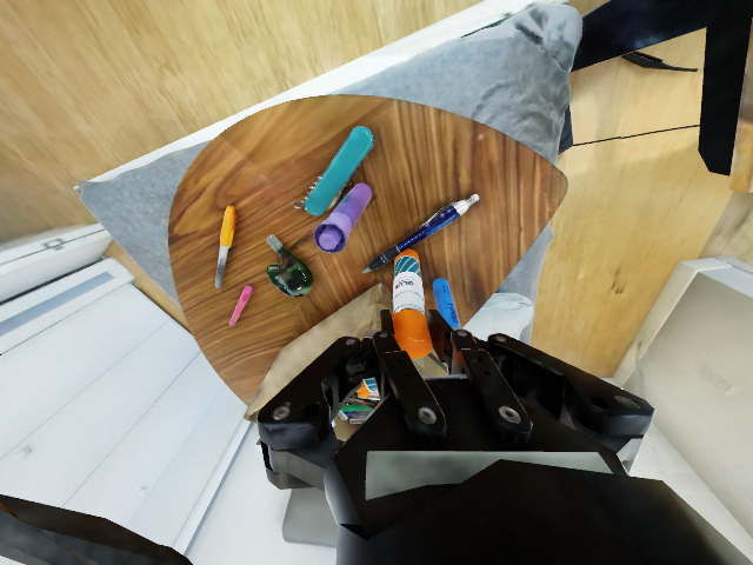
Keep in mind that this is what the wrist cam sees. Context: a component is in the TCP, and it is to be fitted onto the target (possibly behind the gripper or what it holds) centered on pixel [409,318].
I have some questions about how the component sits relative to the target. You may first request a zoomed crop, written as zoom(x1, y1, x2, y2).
zoom(370, 260, 490, 380)
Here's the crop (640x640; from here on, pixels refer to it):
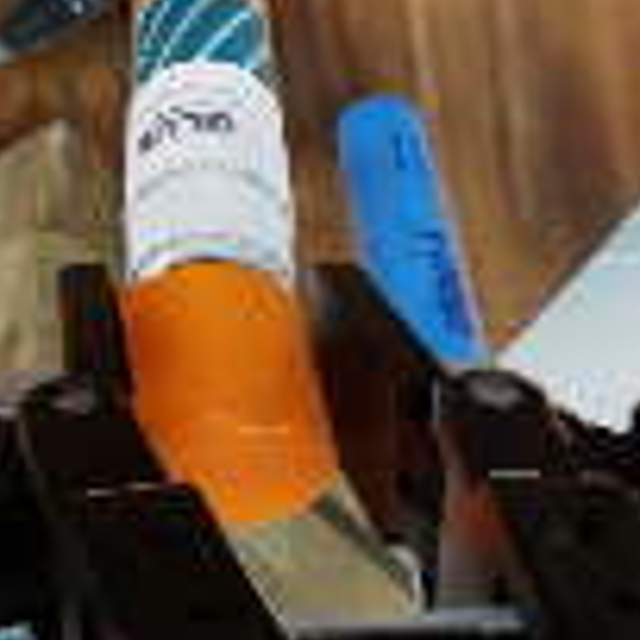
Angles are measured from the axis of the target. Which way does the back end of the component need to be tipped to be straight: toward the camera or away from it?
The back end needs to be tipped toward the camera.
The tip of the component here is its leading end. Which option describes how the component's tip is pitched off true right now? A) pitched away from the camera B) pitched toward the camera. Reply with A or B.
B
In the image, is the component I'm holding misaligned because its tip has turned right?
No
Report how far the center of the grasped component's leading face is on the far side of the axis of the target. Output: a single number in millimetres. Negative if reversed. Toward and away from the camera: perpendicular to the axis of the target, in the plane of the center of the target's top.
-2
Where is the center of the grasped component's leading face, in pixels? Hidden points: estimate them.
(201, 322)
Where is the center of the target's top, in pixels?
(212, 310)
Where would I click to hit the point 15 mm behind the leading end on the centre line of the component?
(215, 413)
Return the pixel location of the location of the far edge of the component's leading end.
(200, 378)
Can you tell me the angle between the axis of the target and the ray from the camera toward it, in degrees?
43
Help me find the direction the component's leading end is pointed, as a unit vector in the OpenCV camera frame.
[-0.03, -0.68, 0.73]
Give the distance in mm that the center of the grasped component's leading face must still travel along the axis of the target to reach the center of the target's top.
4 mm
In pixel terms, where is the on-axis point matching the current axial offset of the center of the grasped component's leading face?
(213, 331)
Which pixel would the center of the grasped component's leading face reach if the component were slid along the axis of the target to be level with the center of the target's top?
(200, 302)
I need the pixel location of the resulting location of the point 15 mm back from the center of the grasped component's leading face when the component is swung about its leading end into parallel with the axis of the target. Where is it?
(202, 402)
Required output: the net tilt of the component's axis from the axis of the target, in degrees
12
